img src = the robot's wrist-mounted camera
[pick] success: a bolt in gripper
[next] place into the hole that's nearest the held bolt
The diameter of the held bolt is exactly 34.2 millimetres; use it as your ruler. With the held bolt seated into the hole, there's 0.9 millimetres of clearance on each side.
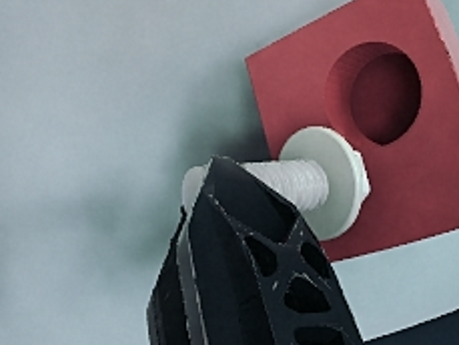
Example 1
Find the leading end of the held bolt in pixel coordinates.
(341, 180)
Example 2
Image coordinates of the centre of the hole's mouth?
(370, 94)
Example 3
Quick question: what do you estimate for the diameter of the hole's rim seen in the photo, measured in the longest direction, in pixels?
106 px
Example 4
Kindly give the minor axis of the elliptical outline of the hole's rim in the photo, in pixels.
97 px
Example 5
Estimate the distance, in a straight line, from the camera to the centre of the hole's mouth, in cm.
15.4 cm
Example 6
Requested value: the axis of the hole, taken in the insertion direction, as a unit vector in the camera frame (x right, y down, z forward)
[0.56, 0.12, 0.82]
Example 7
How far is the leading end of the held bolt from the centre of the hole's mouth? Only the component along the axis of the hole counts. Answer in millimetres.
11 mm
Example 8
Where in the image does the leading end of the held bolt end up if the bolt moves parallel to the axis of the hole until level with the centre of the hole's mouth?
(356, 178)
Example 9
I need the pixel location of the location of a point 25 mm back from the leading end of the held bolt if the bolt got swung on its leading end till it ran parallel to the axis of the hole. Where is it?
(301, 186)
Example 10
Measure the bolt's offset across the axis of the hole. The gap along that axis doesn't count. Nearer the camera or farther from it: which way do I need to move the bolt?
Nearer the camera.
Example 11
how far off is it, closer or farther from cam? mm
farther, 4 mm
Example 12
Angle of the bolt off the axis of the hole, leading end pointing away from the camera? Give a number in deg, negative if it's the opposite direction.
-15
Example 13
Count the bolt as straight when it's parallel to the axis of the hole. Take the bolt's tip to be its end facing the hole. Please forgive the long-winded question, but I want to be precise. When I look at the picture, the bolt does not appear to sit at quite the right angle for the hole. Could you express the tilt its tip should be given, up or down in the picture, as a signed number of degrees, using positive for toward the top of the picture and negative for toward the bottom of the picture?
-2°
